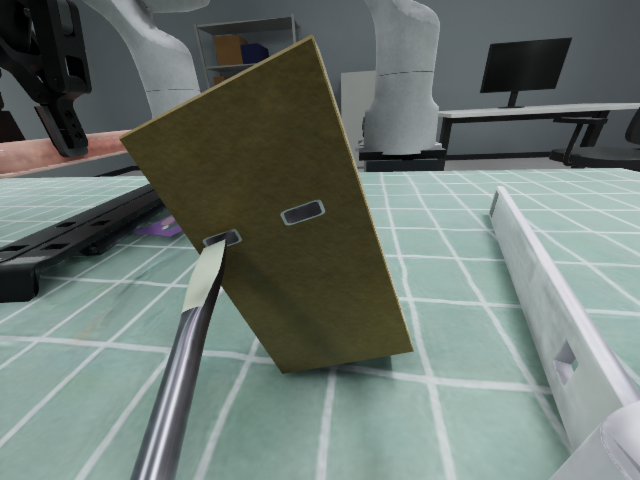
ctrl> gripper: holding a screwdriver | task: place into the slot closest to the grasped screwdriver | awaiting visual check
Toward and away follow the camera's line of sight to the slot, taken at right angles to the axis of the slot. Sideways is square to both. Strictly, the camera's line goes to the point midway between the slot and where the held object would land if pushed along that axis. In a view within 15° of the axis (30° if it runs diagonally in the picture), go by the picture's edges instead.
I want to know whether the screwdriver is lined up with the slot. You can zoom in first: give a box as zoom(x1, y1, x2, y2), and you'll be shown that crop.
zoom(80, 180, 270, 370)
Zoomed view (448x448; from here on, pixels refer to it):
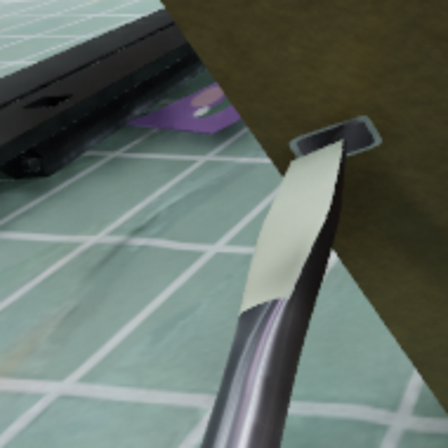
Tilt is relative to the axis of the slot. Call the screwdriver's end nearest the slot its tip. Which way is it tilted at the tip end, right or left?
left
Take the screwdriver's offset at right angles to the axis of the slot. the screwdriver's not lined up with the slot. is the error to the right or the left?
to the left
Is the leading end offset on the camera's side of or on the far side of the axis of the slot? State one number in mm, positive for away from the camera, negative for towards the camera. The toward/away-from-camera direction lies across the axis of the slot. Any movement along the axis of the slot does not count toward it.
1
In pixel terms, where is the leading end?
(318, 153)
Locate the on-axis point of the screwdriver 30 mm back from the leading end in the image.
(265, 355)
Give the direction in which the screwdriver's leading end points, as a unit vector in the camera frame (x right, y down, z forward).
[-0.17, -0.59, 0.79]
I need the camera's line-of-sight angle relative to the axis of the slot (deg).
38 degrees
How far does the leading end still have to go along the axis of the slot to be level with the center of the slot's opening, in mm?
2 mm
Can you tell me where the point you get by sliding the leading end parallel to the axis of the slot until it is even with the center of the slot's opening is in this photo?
(326, 144)
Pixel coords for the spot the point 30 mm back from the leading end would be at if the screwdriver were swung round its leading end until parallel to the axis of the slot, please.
(157, 325)
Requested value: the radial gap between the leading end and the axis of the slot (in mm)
1 mm
